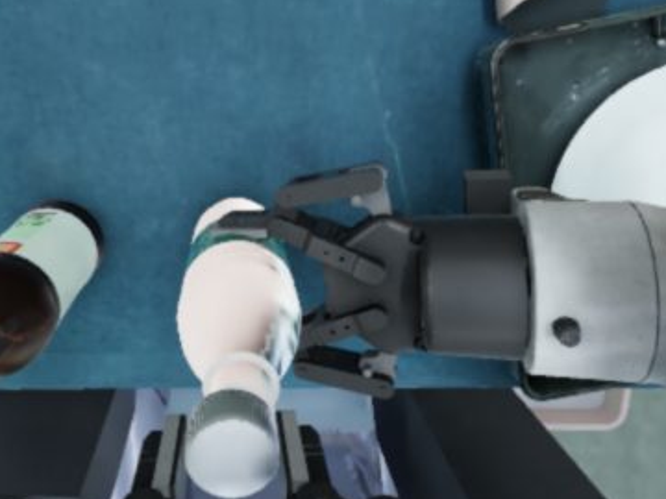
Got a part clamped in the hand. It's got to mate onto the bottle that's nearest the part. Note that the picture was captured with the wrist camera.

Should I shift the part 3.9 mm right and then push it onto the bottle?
Yes. It's already straight, so go ahead.
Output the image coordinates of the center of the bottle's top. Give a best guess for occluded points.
(241, 410)
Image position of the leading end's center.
(231, 427)
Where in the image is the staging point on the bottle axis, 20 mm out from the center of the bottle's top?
(243, 445)
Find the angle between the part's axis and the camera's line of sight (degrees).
35.3
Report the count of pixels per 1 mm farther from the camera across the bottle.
2.3
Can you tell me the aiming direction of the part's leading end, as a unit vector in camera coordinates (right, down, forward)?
[-0.01, -0.23, 0.97]
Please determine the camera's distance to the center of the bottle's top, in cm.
23.2 cm
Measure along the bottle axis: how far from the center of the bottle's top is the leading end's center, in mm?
10.6 mm
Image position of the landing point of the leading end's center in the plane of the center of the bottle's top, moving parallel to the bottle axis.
(231, 409)
